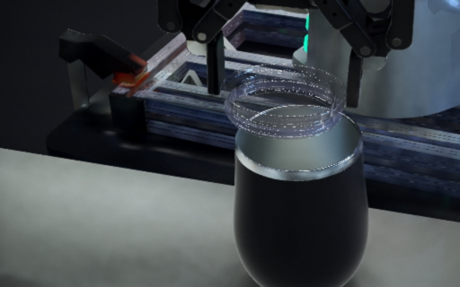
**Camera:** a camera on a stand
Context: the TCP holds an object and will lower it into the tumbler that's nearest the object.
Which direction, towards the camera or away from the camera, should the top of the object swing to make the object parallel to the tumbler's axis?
towards
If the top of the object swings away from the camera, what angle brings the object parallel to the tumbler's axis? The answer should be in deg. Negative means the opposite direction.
-5
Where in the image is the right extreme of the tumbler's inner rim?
(359, 134)
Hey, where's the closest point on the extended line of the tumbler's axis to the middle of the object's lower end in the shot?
(297, 117)
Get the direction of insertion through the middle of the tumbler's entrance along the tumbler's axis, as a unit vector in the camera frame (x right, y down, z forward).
[0.06, 0.84, 0.54]
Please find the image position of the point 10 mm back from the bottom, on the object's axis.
(283, 99)
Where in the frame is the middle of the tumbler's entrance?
(298, 136)
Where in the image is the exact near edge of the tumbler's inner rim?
(299, 170)
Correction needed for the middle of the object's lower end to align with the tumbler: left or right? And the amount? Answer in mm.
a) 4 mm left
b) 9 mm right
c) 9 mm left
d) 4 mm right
b
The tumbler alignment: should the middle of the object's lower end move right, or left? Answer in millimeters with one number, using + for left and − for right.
-9
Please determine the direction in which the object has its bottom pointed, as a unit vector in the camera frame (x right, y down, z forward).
[-0.02, 0.88, 0.47]
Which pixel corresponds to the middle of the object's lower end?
(282, 113)
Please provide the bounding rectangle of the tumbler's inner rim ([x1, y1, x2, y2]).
[238, 105, 358, 170]
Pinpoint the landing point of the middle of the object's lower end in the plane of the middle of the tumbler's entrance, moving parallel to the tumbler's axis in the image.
(283, 132)
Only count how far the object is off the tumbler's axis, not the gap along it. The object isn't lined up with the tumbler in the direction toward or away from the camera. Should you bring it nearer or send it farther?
Nearer
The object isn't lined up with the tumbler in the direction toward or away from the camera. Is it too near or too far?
Too far
